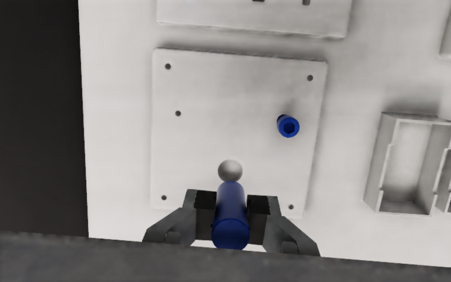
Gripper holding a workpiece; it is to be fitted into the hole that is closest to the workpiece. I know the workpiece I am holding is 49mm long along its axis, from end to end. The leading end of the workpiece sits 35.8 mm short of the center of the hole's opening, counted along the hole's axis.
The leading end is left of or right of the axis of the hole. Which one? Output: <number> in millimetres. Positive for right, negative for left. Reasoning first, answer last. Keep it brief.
Leading end at [230, 193], hole at [230, 171]
Gap along the axis ≈ 35.8 mm
Pushed straight in, it lands at [229, 171]
Its miss has a component of 0.5 px left
Scale that way ≈ 1.45 px/mm
Offset = 0.5 / 1.45 = 0.3 mm
So: -0.3

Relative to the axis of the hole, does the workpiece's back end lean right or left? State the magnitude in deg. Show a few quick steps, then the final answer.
Leading end at [230, 193]
30 mm back along its center line: [230, 216]
If it were straight, that would be at [231, 220]
The difference has a component of 0.7 px left
At about 2.09 px/mm, that's 0.7 / 2.09 = 0.3 mm
Its back end leans asin(0.3 / 30) = 1° that way, so its leading end points right
So: 1 deg left

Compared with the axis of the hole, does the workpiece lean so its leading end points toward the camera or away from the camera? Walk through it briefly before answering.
Leading end at [230, 193]
30 mm back along its center line: [230, 216]
If it were straight, that would be at [231, 220]
The difference has a component of 3.9 px toward the camera
At about 1.88 px/mm, that's 3.9 / 1.88 = 2.1 mm
Its back end leans asin(2.1 / 30) = 4° that way, so its leading end points away from the camera
So: away

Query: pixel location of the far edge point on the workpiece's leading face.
[231, 206]

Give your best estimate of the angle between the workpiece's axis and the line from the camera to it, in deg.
21

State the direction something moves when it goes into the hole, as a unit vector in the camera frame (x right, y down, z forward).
[0.00, -0.26, 0.97]

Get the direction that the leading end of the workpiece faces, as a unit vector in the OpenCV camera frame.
[0.02, -0.19, 0.98]

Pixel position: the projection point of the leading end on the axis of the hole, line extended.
[231, 193]
